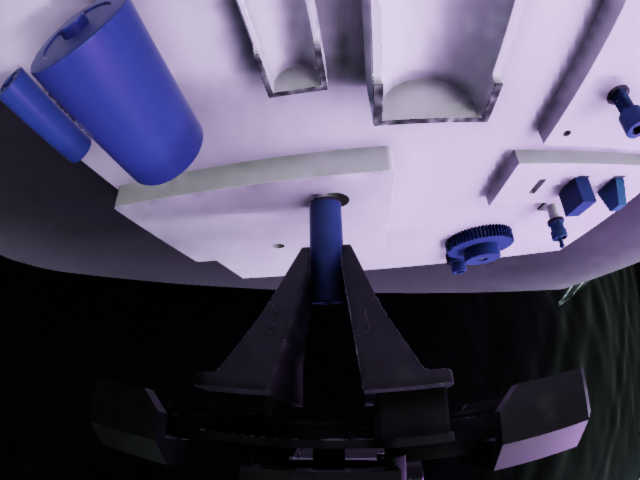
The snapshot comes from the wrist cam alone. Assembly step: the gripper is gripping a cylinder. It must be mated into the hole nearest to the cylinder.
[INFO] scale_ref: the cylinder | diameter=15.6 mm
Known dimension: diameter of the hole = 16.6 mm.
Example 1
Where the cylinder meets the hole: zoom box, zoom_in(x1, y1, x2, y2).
zoom_in(250, 110, 440, 300)
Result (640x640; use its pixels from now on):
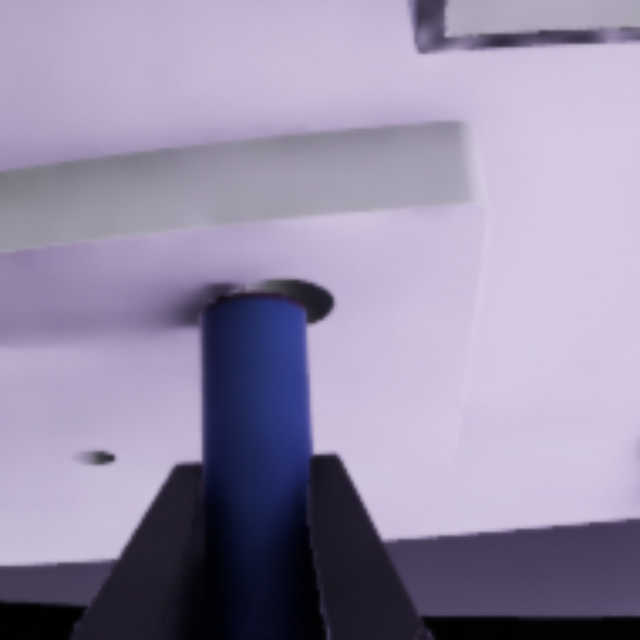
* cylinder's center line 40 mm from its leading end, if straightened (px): (265, 580)
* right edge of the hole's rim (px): (334, 304)

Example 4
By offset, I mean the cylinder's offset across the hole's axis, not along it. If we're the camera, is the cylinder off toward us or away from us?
toward us

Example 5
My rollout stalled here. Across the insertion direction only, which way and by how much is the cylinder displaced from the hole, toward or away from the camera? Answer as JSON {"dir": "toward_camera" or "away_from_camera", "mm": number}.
{"dir": "toward_camera", "mm": 2.6}
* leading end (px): (252, 311)
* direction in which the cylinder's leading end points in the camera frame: [-0.03, -0.96, 0.29]
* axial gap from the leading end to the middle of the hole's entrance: 1.9 mm
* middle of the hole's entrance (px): (277, 307)
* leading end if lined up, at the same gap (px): (278, 318)
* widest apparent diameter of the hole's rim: 112 px
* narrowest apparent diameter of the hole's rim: 51 px

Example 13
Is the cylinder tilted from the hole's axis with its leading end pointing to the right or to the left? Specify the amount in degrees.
right, 1°

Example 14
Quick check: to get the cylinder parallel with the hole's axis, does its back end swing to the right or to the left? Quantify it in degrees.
right, 1°
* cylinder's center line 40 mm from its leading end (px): (262, 584)
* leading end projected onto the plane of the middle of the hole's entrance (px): (252, 300)

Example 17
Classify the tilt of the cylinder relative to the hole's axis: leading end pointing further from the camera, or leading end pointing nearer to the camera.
nearer

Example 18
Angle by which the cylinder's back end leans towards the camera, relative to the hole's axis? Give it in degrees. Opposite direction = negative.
-4

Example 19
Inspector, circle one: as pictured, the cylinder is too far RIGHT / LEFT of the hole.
Left
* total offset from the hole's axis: 4.5 mm
